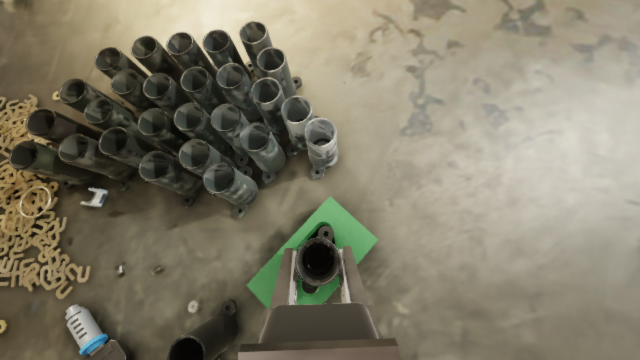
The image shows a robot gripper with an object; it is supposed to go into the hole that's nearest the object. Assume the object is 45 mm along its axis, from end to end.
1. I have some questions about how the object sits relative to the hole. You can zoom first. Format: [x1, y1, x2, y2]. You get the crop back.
[260, 180, 420, 340]
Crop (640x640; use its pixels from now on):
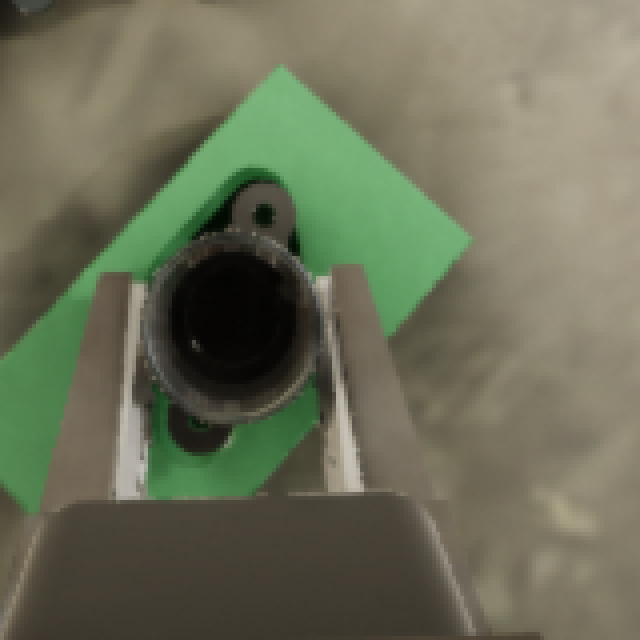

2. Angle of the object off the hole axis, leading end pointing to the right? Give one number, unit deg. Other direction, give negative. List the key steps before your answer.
Leading end at (233, 313)
30 mm back along its center line: (232, 321)
If it were straight, that would be at (218, 326)
The difference has a component of 14.3 px to the right
At about 7.74 px/mm, that's 14.3 / 7.74 = 1.8 mm
Its rear end leans asin(1.8 / 30) = 3° that way, so its leading end points to the left
So: -3

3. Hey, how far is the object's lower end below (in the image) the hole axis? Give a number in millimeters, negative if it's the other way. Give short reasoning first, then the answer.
Leading end at (233, 313), hole at (224, 312)
Gap along the axis ≈ 1.7 mm
Pushed straight in, it lands at (234, 312)
Its miss has a component of 0.5 px toward the bottom of the picture
Scale that way ≈ 6.56 px/mm
Offset = 0.5 / 6.56 = 0.1 mm
So: 0.1

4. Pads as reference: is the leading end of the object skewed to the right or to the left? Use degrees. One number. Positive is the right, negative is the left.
0
